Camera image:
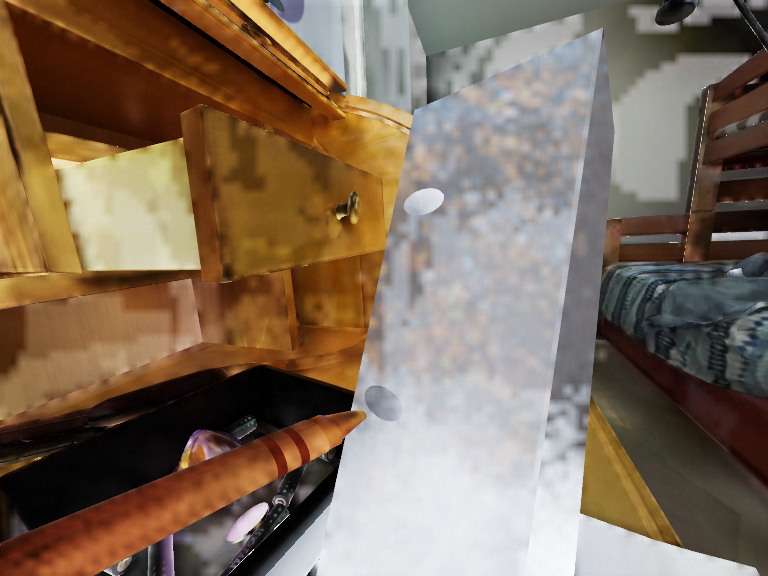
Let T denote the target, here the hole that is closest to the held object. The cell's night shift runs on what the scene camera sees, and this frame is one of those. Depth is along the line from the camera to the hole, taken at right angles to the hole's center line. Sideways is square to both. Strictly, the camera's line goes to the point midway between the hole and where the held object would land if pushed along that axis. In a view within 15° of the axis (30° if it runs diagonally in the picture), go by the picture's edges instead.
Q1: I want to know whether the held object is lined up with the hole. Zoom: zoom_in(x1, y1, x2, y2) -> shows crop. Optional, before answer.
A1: zoom_in(180, 326, 430, 576)
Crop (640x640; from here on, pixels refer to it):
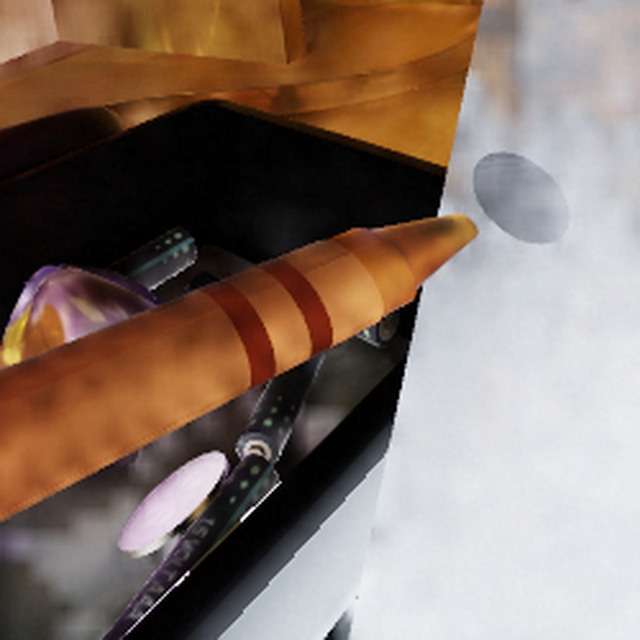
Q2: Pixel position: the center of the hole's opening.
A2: (518, 196)
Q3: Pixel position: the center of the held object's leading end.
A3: (467, 224)
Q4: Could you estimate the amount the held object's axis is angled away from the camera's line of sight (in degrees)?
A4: 53
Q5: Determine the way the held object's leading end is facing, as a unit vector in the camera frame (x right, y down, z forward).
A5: [0.70, -0.02, 0.72]
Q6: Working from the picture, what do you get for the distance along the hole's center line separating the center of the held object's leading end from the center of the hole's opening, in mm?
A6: 3.4
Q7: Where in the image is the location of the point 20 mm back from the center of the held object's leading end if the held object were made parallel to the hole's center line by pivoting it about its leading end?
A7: (299, 251)
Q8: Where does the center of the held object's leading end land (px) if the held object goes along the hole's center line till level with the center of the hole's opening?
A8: (489, 220)
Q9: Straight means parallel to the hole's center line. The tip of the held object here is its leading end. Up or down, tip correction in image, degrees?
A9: Down 12°
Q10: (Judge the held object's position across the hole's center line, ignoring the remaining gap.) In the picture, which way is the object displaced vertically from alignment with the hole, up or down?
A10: Down
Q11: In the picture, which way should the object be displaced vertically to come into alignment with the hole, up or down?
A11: Up
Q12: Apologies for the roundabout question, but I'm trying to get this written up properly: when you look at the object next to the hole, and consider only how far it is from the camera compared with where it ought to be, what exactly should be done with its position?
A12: Move it closer to the camera
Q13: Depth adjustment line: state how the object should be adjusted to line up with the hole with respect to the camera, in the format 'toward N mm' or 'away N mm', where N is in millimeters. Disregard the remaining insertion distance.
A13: toward 4.5 mm
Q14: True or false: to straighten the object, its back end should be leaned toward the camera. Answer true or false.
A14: true
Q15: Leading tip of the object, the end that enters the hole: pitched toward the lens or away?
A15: Toward the lens
